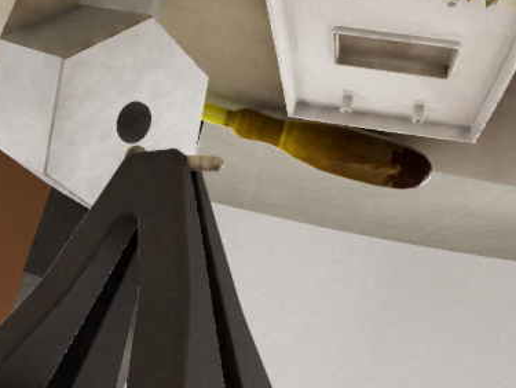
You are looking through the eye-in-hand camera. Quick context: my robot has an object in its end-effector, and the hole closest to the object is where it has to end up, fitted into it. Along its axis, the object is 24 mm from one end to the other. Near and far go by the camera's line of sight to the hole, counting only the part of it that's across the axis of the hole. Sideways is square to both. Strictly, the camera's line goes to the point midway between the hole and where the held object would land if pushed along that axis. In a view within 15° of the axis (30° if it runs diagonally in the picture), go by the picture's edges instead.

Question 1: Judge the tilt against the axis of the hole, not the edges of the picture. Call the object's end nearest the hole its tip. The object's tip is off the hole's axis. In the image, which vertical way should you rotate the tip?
Up
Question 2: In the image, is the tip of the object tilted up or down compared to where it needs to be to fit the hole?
down
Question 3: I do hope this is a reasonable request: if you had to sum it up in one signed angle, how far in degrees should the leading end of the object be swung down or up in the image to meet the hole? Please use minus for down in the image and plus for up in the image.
+14°
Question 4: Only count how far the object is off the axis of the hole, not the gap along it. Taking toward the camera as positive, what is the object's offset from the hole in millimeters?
7 mm
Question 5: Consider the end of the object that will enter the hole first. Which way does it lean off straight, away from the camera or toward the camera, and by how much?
Toward the camera, 3°
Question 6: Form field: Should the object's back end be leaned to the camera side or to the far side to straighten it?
The back end should be leaned 3° to the camera side.
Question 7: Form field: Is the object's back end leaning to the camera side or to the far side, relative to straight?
The back end leans 3° to the far side.
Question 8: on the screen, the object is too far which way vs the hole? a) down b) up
a
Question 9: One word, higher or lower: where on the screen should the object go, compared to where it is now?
higher
